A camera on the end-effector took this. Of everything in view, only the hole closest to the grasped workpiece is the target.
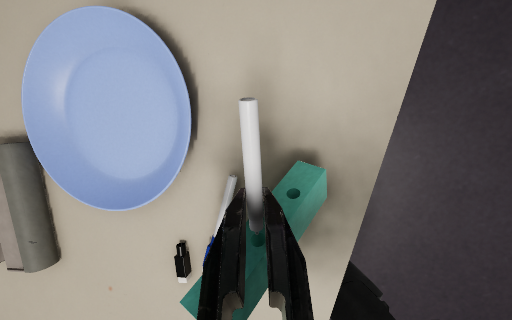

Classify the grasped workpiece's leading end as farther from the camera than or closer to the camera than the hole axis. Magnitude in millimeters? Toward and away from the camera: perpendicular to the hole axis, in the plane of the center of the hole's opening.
closer, 2 mm

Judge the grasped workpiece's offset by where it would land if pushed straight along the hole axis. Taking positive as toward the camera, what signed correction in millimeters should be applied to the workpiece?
-2 mm

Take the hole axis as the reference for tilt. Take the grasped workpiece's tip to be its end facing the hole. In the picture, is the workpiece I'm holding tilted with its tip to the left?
Yes

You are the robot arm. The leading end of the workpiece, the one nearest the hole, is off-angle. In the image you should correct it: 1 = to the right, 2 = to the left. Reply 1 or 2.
1

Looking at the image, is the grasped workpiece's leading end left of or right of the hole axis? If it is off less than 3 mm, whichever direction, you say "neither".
neither

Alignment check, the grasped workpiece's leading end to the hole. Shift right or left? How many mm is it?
0 mm

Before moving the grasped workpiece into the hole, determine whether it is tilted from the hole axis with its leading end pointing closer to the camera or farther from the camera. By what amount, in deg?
closer, 11 degrees

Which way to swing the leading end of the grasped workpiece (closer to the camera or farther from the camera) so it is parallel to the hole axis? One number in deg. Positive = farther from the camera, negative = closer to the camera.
11

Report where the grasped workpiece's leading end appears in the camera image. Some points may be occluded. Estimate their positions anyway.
(257, 234)

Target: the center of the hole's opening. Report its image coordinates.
(258, 239)

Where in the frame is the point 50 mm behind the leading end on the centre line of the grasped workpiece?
(251, 157)

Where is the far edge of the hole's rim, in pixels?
(255, 233)

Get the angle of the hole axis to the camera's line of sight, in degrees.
33 degrees

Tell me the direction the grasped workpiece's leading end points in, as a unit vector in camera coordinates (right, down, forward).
[0.05, 0.89, 0.45]

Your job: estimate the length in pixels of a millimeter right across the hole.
1.6

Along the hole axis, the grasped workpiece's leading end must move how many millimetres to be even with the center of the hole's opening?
9 mm

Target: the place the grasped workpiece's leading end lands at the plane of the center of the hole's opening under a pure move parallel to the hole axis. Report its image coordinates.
(260, 242)

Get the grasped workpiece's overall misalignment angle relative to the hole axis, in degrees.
16 degrees
